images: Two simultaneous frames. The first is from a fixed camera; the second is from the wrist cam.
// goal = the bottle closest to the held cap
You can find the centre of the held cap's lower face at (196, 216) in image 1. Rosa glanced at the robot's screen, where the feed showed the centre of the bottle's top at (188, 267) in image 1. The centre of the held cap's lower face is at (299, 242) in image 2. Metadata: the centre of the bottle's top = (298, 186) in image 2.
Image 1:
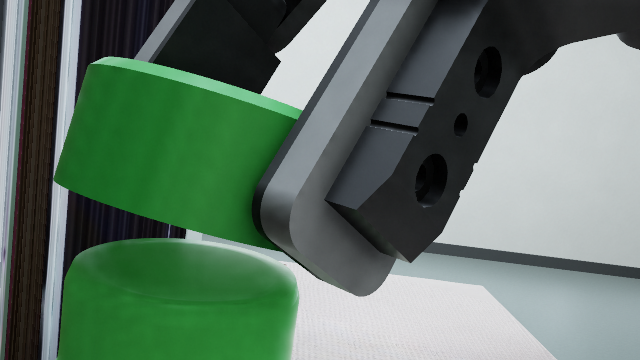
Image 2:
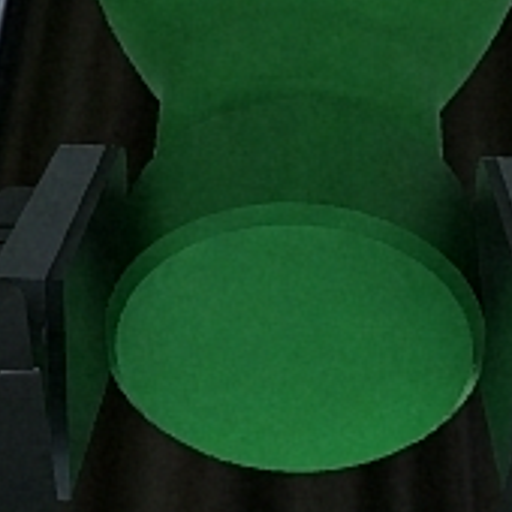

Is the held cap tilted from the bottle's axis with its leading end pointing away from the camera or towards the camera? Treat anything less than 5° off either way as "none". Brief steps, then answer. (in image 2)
Leading end at (299, 242)
10 mm back along its center line: (296, 305)
If it were straight, that would be at (297, 318)
The difference has a component of 10.8 px towards the camera
At about 4.91 px/mm, that's 10.8 / 4.91 = 2.2 mm
Its back end leans asin(2.2 / 10) = 13° that way, so its leading end points away from the camera
Final answer: away
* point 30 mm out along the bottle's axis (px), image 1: (212, 64)
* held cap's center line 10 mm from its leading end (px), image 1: (215, 150)
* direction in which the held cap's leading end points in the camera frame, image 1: [-0.28, 0.96, -0.03]
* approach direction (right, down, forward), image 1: [-0.14, 0.98, 0.14]
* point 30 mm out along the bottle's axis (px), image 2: (290, 418)
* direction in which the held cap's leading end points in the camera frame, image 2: [0.01, -0.61, 0.80]
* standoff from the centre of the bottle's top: 8.0 mm
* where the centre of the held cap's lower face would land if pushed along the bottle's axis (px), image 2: (301, 186)
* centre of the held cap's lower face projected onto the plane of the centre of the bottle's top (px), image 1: (190, 268)
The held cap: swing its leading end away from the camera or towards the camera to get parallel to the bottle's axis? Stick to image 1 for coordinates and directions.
away
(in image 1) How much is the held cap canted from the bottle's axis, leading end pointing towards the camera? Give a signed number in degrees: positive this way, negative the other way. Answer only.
8
